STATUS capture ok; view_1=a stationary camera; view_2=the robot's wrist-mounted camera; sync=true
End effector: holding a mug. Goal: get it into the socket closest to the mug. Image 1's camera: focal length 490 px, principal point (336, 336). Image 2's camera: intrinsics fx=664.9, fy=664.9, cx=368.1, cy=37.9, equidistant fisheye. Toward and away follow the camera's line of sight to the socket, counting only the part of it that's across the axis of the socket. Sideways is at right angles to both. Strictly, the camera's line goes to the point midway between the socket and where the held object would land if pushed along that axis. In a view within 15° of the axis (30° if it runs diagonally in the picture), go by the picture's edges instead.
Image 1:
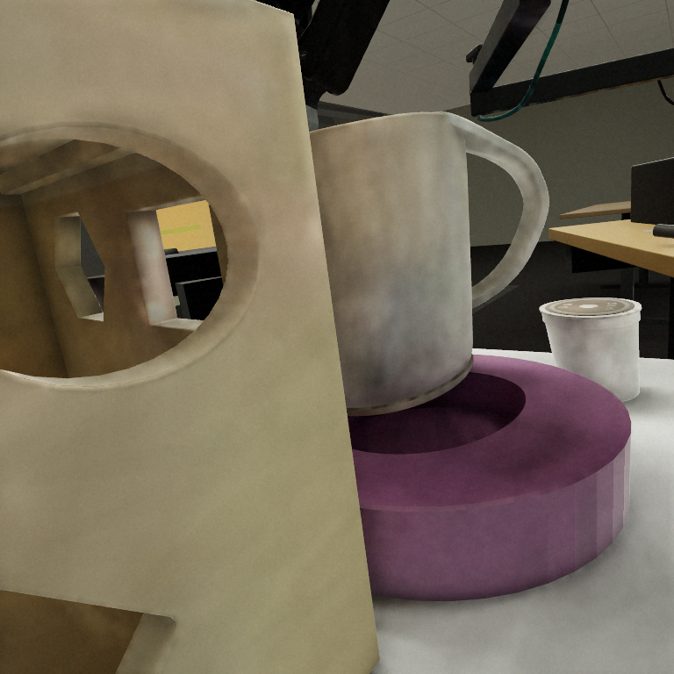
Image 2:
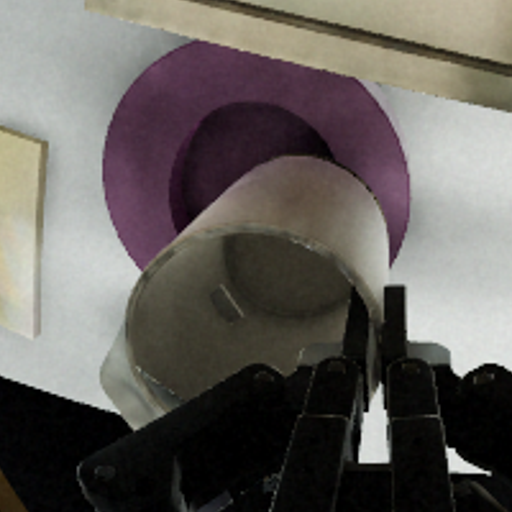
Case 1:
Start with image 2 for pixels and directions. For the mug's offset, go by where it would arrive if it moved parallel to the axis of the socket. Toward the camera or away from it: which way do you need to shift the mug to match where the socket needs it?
Toward
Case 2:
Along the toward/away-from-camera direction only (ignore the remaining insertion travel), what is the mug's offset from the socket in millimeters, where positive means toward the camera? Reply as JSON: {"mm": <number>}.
{"mm": -6.8}
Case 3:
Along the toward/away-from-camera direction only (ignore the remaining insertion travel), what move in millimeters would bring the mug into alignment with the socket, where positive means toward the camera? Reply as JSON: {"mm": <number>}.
{"mm": 6.8}
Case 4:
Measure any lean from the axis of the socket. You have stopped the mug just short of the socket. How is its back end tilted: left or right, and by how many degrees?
Left, 3°
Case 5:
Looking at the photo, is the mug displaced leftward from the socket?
No
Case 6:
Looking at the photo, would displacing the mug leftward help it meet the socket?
Yes
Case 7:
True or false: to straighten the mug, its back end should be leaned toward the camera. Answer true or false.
false
